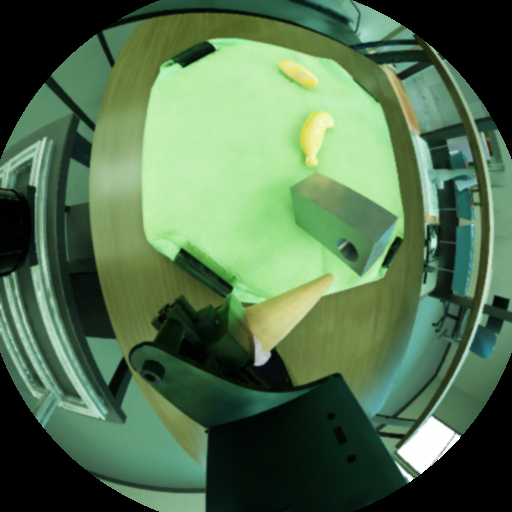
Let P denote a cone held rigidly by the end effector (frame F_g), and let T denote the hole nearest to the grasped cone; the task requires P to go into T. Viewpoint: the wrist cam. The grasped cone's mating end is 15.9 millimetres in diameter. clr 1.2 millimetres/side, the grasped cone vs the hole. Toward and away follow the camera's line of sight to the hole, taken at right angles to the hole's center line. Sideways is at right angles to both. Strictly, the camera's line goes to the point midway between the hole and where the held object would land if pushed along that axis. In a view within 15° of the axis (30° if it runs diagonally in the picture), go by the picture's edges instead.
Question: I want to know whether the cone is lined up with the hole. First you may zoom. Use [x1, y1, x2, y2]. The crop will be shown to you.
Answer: [240, 230, 400, 390]
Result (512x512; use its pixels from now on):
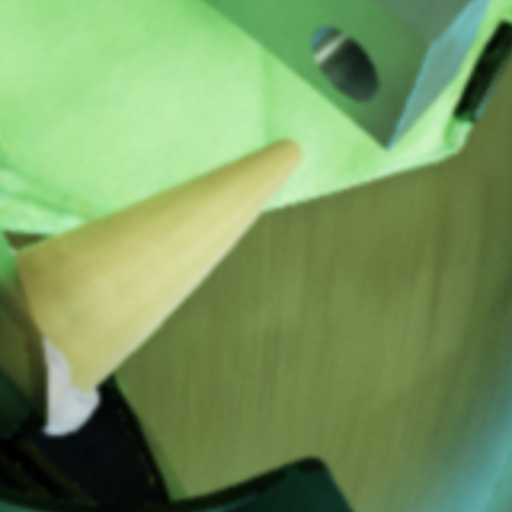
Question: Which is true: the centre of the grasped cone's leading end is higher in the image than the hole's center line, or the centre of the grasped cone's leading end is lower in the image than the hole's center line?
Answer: lower
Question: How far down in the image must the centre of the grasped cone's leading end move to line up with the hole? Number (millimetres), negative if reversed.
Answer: -5.5
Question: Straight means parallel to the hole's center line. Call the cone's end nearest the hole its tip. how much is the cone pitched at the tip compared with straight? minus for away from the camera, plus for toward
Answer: +5°
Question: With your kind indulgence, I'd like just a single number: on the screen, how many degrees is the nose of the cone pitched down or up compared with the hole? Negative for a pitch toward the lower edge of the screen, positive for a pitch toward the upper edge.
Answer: -4°
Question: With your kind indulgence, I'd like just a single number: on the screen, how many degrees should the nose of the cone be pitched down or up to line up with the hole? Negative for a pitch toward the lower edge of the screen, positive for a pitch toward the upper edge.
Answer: +4°
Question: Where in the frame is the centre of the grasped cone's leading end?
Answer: (298, 145)
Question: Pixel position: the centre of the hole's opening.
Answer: (343, 65)
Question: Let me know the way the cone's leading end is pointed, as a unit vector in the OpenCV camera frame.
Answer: [0.83, -0.55, 0.04]
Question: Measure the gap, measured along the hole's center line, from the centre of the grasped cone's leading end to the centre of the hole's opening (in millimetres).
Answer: 19.0 mm
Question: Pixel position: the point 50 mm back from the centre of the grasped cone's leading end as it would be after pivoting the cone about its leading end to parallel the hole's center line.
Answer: (85, 321)
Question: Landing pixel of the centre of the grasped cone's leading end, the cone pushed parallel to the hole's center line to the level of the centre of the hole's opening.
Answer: (361, 86)
